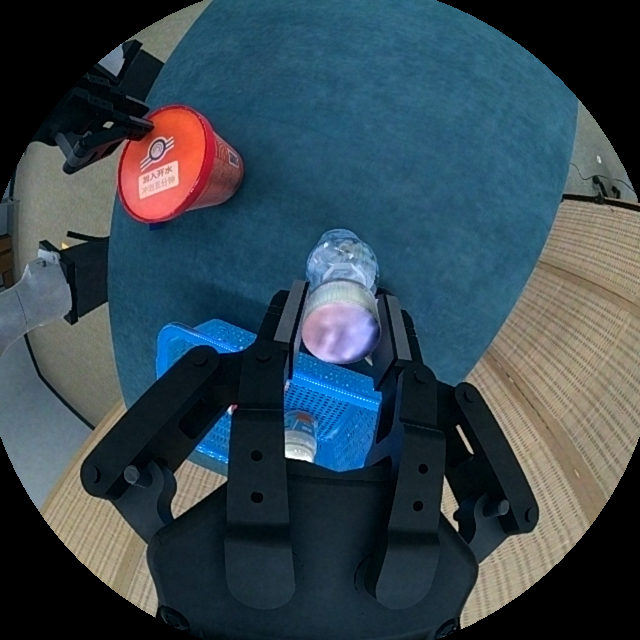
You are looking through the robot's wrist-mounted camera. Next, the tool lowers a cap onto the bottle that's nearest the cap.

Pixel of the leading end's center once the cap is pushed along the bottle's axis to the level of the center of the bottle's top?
(340, 288)
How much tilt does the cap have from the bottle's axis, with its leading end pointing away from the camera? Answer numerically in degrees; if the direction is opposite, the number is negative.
-9
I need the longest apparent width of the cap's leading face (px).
70
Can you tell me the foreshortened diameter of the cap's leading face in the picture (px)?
60
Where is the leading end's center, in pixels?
(341, 309)
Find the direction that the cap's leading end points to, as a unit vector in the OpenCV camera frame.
[0.07, -0.57, 0.82]
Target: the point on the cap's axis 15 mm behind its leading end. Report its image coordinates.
(341, 329)
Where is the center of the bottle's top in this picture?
(344, 289)
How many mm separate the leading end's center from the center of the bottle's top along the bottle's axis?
30.8 mm
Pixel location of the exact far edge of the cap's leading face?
(343, 336)
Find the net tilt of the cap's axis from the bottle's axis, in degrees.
10
